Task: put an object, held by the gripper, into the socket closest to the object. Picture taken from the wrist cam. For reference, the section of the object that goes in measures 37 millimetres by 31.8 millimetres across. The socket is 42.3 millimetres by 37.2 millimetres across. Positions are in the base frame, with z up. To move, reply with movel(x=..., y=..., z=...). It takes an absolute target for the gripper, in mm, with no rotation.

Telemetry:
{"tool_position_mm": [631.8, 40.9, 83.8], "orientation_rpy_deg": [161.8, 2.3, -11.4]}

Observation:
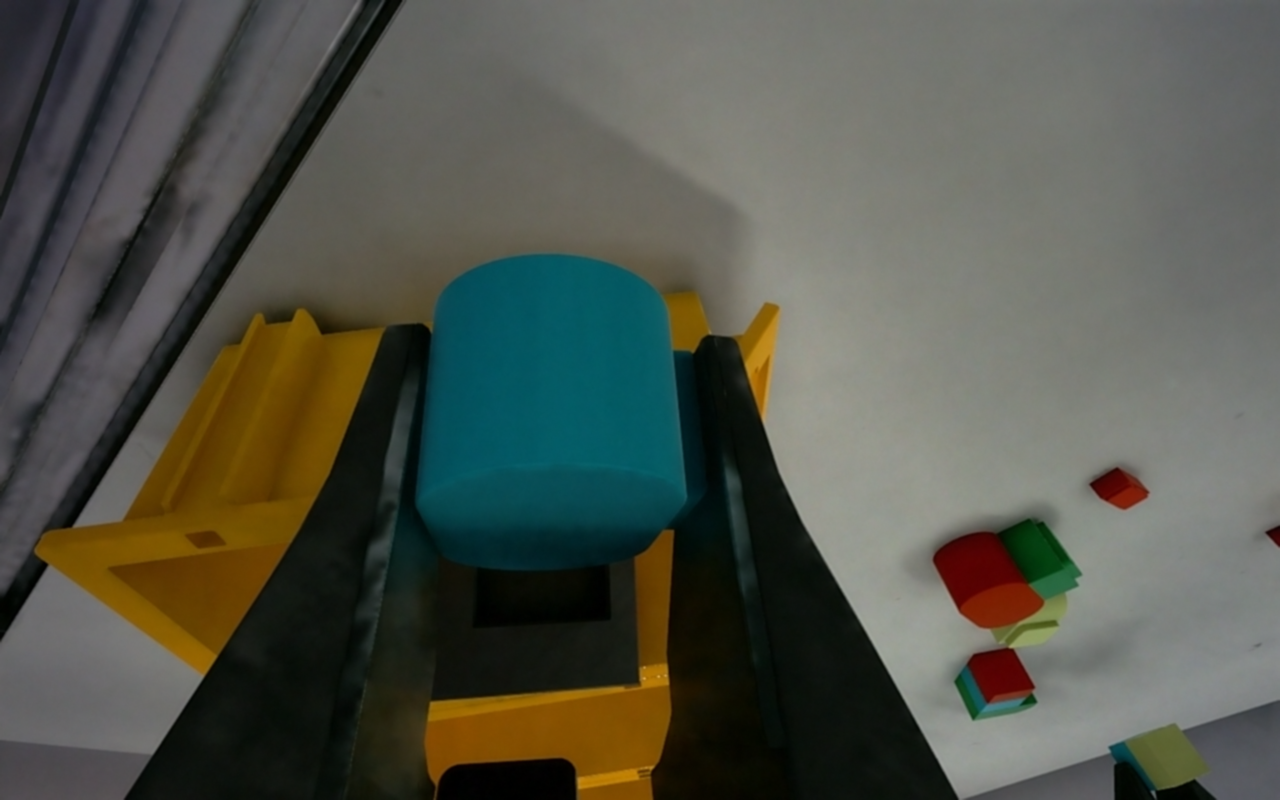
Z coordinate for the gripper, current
83.8
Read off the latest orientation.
[161.8, 2.3, -11.4]
